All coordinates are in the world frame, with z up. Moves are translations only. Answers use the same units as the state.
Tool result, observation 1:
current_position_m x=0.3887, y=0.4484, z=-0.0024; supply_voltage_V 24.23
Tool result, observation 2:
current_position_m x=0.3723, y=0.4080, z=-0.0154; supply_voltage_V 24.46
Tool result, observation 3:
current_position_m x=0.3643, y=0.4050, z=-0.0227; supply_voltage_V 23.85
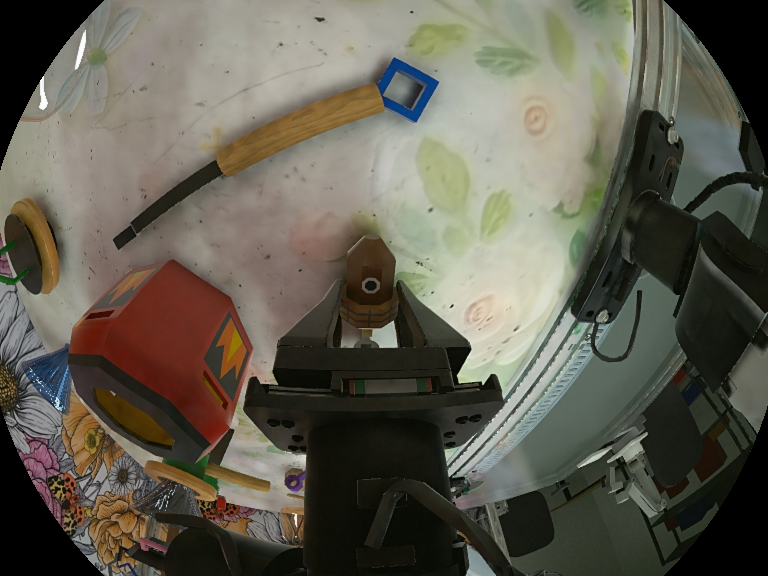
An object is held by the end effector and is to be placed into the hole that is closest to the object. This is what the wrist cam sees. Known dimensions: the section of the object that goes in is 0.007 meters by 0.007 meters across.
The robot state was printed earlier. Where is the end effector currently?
x=0.3643, y=0.4050, z=-0.0227

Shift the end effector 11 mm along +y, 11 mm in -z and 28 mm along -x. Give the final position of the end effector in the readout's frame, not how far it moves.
x=0.3363, y=0.4160, z=-0.0337
